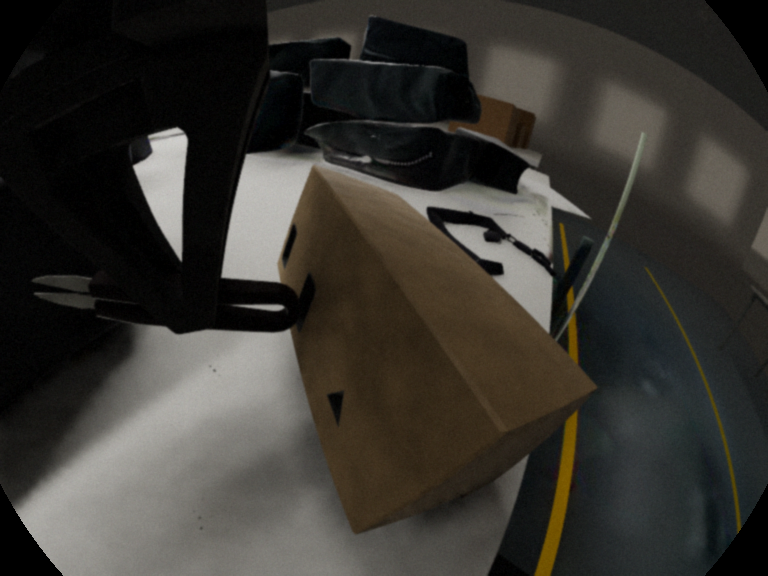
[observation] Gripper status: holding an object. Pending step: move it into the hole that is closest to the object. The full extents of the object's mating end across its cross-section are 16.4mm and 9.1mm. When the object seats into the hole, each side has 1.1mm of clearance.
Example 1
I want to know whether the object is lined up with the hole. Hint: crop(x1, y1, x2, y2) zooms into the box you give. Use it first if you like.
crop(200, 240, 340, 380)
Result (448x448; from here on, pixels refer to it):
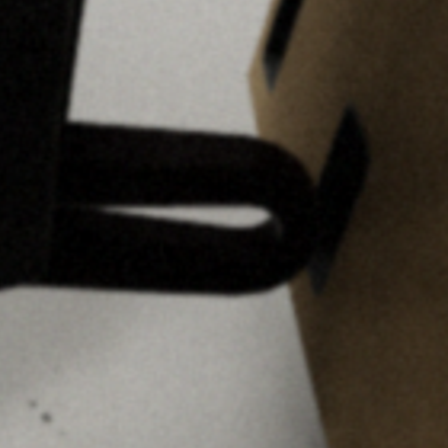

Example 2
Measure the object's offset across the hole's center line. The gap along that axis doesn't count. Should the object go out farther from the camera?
Yes

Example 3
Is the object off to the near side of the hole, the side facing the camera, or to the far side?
near
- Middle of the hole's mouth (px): (332, 200)

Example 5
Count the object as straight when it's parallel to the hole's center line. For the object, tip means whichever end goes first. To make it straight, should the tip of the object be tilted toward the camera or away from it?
The tip should be tilted 8° away from the camera.
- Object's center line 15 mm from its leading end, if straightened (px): (180, 203)
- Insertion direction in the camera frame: [0.82, 0.15, 0.55]

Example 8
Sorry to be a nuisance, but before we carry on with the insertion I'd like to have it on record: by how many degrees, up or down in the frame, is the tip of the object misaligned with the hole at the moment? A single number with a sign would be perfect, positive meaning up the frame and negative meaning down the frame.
+4°

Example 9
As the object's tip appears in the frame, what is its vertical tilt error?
Tip tilted up
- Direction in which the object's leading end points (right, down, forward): [0.90, 0.07, 0.43]
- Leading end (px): (318, 221)
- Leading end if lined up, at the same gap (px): (316, 198)
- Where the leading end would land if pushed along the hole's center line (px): (334, 223)
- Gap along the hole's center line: 1.9 mm
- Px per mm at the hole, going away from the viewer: 2.9
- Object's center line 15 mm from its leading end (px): (177, 213)
